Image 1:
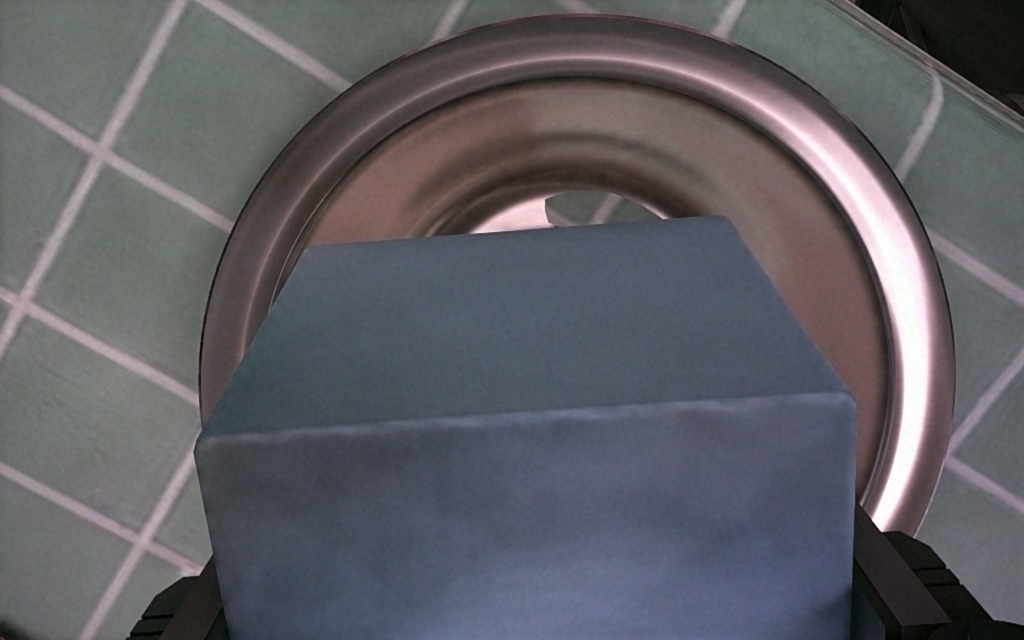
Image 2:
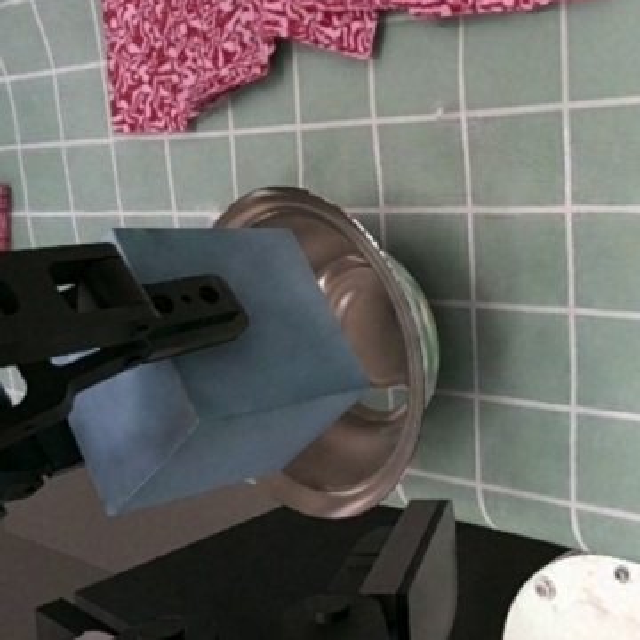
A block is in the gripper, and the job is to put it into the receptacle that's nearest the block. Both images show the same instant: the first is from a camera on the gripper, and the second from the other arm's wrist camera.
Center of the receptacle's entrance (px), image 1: [579, 407]
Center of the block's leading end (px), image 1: [532, 430]
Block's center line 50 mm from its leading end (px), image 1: [543, 606]
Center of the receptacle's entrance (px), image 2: [295, 357]
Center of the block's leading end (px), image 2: [284, 353]
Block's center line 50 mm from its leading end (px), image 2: [162, 369]
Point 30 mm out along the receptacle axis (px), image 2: [232, 373]
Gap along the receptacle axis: 11.4 mm
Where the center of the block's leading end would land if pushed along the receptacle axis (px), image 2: [307, 348]
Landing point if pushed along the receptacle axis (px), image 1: [530, 407]

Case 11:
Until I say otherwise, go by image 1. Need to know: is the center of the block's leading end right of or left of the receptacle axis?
Left

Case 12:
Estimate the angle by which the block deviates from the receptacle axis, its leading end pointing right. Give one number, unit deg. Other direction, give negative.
1

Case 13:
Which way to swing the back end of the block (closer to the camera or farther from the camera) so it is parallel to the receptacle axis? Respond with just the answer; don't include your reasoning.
Closer

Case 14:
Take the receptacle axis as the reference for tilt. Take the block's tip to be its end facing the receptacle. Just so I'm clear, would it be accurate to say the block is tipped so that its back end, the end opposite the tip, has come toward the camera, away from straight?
No

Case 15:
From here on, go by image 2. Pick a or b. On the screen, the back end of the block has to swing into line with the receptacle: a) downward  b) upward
a

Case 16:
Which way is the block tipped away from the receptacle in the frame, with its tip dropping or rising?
dropping
